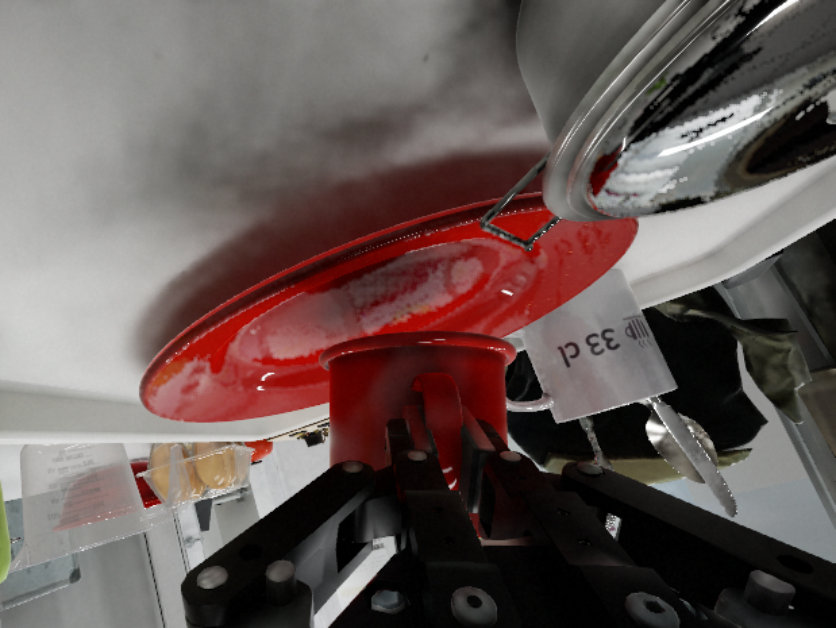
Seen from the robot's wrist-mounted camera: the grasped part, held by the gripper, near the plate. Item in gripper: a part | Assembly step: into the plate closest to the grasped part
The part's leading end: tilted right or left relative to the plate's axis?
right
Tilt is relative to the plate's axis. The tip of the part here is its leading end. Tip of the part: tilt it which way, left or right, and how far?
18° to the left
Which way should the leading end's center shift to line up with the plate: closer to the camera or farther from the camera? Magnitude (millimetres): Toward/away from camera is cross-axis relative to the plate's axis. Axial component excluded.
Can't tell exactly from this view: probably between 28.0 mm farther and 42.0 mm farther. I'd look again from closer, or from another side.
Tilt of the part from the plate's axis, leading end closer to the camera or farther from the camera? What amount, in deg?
0°
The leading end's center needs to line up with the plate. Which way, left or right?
left
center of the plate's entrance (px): [383, 348]
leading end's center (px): [413, 352]
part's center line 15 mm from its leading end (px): [413, 383]
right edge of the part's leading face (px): [513, 348]
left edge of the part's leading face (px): [323, 356]
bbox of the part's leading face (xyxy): [321, 329, 514, 368]
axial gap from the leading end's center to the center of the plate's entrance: 15.0 mm
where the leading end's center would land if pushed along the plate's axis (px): [403, 324]
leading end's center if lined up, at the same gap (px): [391, 372]
